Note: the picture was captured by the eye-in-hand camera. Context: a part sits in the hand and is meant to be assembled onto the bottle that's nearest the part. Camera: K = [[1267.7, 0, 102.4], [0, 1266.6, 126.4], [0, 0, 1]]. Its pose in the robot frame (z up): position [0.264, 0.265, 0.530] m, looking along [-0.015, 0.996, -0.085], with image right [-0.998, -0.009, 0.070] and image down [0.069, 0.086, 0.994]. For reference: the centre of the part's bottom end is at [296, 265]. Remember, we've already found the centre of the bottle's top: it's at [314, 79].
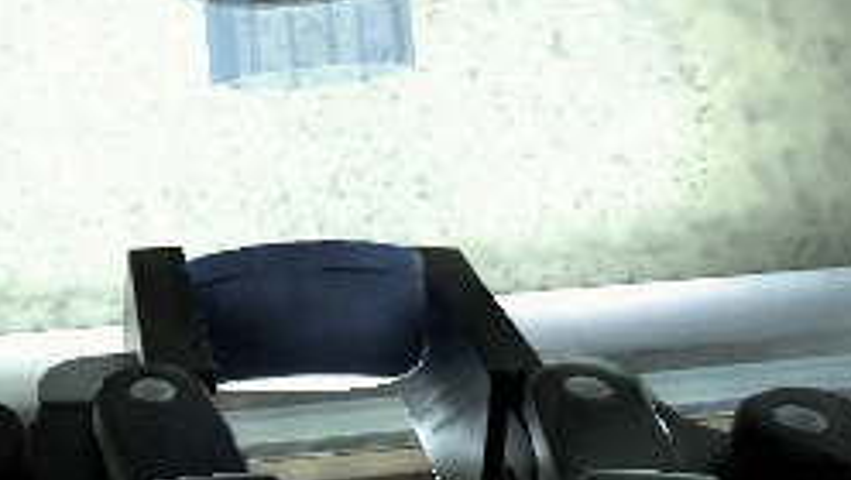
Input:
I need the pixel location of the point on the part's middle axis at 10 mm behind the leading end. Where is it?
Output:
[302, 341]

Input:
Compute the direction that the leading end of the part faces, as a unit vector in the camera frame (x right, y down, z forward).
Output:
[-0.03, -0.96, 0.29]

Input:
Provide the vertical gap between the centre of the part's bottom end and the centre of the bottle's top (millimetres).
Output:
23.9

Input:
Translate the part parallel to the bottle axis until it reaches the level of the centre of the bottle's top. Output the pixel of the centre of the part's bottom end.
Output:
[281, 84]

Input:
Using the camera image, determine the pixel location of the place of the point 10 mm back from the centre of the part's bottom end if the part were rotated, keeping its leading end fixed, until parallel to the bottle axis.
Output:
[302, 342]

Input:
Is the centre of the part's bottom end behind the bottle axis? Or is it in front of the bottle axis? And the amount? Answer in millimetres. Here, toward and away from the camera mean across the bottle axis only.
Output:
Can't tell exactly from this view: somewhere between 10.0 mm in front and 7.0 mm behind. I'd look again from closer, or from another side.

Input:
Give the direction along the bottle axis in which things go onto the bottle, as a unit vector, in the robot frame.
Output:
[0.00, 0.00, -1.00]

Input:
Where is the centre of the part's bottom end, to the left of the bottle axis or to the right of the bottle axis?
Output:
left

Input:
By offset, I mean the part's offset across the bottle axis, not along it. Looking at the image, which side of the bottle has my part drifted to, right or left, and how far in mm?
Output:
Left, 4.4 mm

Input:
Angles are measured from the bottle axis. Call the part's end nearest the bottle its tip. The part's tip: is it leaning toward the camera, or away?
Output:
away

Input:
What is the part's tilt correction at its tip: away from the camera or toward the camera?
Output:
The tip needs 12° toward the camera.

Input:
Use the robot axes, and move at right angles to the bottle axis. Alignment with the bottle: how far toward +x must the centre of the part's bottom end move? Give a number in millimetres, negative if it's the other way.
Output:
-4.0

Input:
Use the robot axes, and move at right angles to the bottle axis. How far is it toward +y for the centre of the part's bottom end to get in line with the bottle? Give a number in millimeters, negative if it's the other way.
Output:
-2.5

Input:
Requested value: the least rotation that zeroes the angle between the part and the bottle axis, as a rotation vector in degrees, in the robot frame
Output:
[-12, -2, 0]

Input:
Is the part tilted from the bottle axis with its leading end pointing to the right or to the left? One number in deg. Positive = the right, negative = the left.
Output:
0

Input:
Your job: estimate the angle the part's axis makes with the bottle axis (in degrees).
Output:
12
